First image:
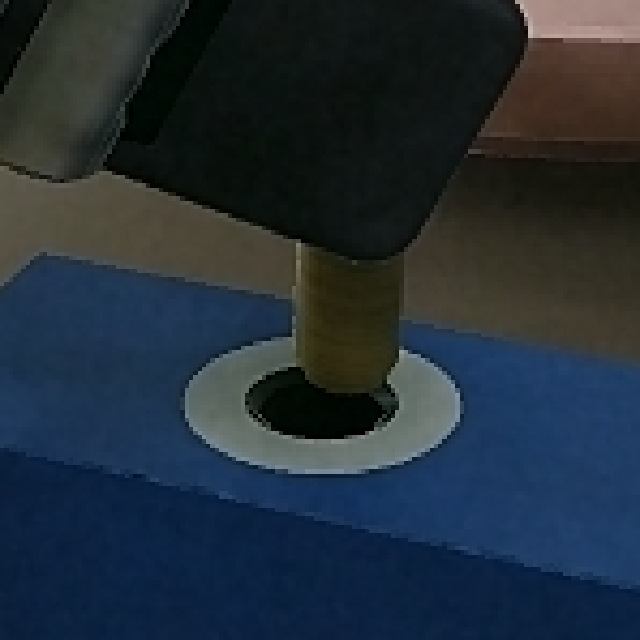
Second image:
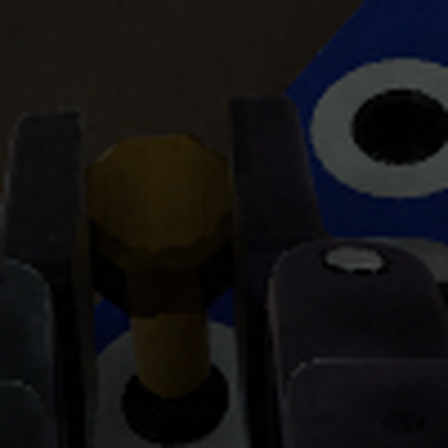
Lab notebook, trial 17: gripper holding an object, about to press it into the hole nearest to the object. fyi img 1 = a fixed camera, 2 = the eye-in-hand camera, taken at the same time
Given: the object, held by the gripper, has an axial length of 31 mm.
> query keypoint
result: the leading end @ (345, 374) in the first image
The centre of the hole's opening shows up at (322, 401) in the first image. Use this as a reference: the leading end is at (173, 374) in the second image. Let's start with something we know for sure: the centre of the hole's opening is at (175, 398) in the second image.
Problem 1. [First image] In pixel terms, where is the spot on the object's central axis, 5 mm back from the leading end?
(348, 316)

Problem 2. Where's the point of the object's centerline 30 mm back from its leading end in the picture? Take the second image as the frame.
(159, 195)

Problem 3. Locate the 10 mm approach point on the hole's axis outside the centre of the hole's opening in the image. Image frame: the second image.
(163, 347)

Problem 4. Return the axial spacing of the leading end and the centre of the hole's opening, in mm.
2.0 mm

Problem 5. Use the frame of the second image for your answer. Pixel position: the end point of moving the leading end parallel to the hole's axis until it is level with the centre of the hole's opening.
(176, 384)

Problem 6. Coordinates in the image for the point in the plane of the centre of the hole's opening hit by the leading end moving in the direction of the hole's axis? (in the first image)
(345, 398)

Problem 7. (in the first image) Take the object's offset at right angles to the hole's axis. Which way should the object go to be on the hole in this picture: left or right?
left

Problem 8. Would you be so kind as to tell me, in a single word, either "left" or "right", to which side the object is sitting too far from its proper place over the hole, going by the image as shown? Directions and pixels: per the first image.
right

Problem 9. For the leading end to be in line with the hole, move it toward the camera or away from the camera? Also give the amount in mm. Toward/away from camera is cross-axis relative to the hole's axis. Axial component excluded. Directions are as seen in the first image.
toward, 0.4 mm

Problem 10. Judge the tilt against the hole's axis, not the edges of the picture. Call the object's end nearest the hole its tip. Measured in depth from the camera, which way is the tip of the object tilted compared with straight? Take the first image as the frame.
Away from the camera
